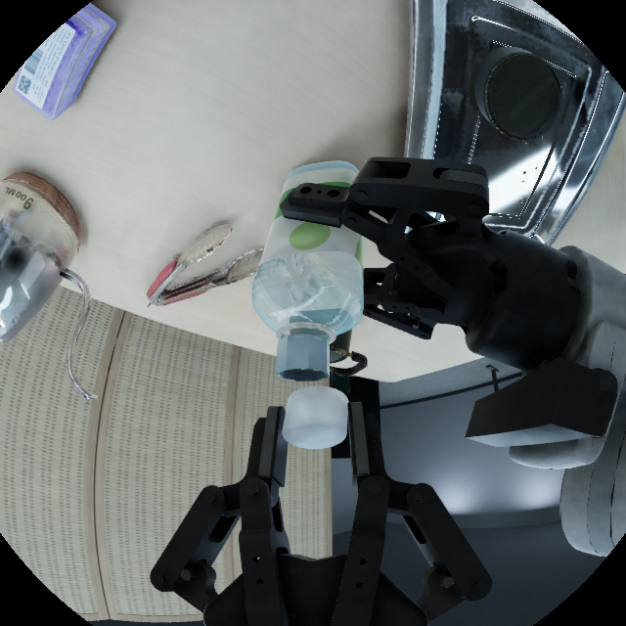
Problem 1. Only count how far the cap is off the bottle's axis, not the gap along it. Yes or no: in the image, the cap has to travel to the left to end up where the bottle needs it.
Yes
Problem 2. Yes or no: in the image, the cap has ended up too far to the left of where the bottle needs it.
No
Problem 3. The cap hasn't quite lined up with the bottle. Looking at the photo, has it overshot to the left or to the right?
It has overshot to the right.
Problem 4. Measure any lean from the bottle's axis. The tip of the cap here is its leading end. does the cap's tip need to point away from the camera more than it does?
no
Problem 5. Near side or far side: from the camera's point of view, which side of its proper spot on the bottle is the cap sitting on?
Far side
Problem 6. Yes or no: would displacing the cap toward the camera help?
Yes
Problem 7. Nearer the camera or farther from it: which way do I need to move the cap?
Nearer the camera.
